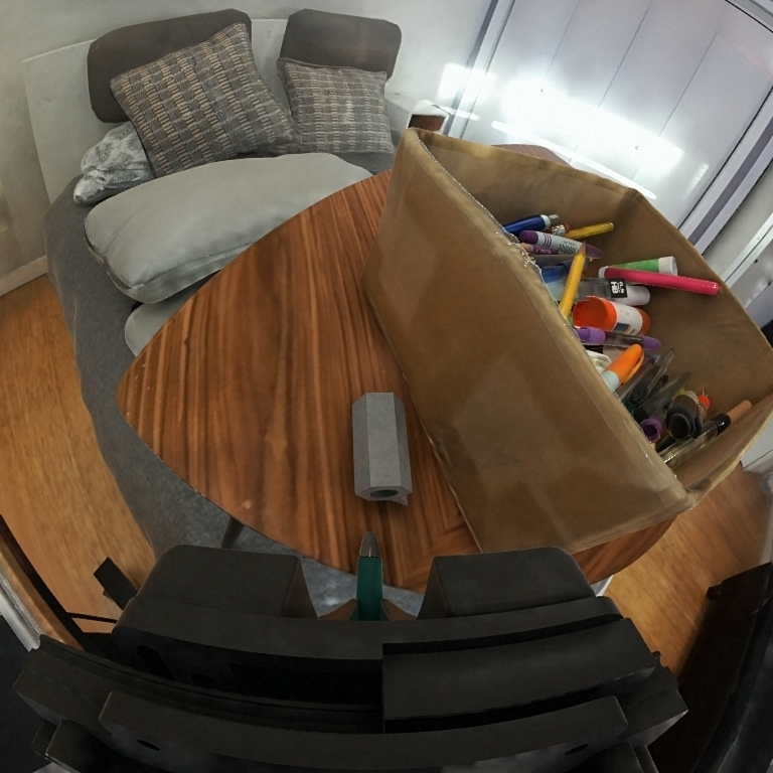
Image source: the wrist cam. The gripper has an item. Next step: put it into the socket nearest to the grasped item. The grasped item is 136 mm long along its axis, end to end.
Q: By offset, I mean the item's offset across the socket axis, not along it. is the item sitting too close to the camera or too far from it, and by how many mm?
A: too far from the camera, 2.6 mm

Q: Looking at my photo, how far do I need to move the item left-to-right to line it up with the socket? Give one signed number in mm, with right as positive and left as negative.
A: +6.6 mm

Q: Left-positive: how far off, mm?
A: 6.6 mm

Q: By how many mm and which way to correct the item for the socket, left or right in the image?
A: 6.6 mm right

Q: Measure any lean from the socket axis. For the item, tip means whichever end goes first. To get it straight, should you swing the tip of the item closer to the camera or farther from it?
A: farther

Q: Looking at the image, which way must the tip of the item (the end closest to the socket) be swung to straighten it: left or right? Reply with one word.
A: left

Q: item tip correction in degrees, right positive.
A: -4
